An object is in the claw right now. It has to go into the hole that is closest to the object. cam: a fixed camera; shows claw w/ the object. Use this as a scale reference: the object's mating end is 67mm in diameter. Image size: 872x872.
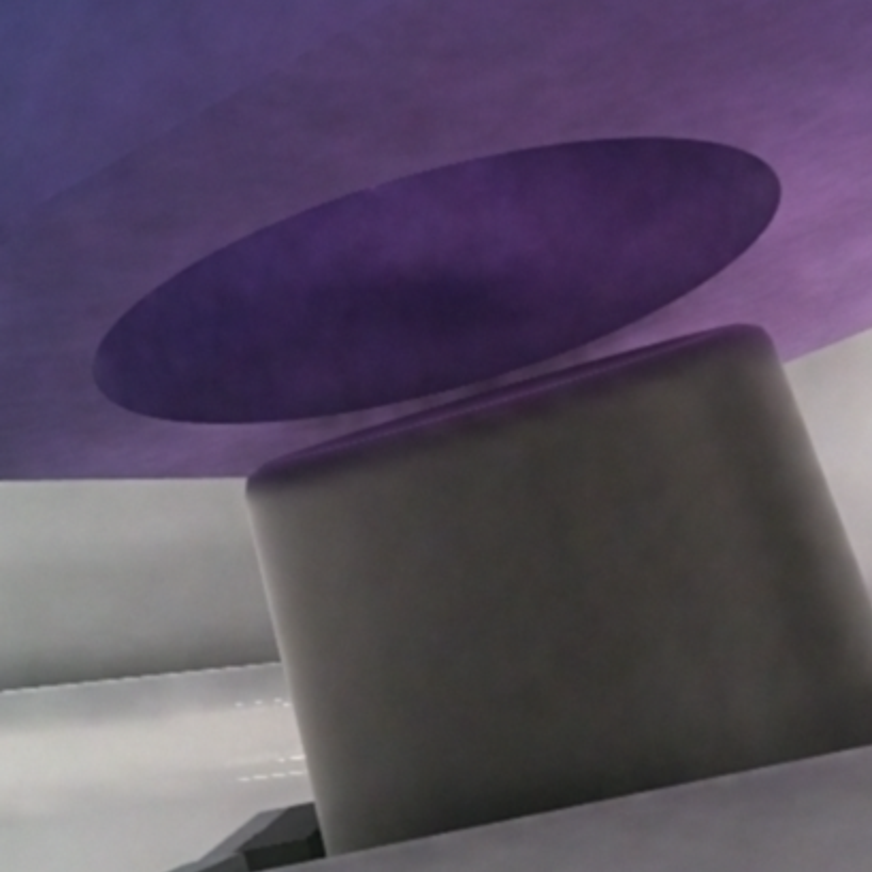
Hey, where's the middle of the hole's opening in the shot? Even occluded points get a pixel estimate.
(459, 305)

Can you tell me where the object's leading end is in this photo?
(507, 390)

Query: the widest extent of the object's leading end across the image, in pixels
541

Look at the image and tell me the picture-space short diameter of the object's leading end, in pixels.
18

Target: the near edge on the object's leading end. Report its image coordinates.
(512, 399)

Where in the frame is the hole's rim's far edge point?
(485, 379)

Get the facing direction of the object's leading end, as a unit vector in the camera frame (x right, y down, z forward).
[-0.28, -0.95, -0.12]

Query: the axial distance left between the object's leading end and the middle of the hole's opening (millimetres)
8.1

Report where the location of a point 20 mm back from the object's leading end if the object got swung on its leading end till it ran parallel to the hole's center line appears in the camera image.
(561, 556)

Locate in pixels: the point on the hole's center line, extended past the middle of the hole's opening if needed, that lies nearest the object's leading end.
(481, 375)

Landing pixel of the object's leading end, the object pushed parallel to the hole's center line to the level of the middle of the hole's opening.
(487, 325)

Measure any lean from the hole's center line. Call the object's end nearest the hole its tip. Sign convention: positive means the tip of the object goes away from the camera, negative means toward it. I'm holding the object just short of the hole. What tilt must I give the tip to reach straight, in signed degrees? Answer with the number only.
14

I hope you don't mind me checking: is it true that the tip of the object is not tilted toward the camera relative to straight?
No

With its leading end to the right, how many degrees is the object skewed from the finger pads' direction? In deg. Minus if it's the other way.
0

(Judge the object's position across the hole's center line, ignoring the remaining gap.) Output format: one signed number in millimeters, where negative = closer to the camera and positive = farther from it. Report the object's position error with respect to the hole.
10.6

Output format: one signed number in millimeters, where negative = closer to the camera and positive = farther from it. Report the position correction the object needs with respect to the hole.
-10.6
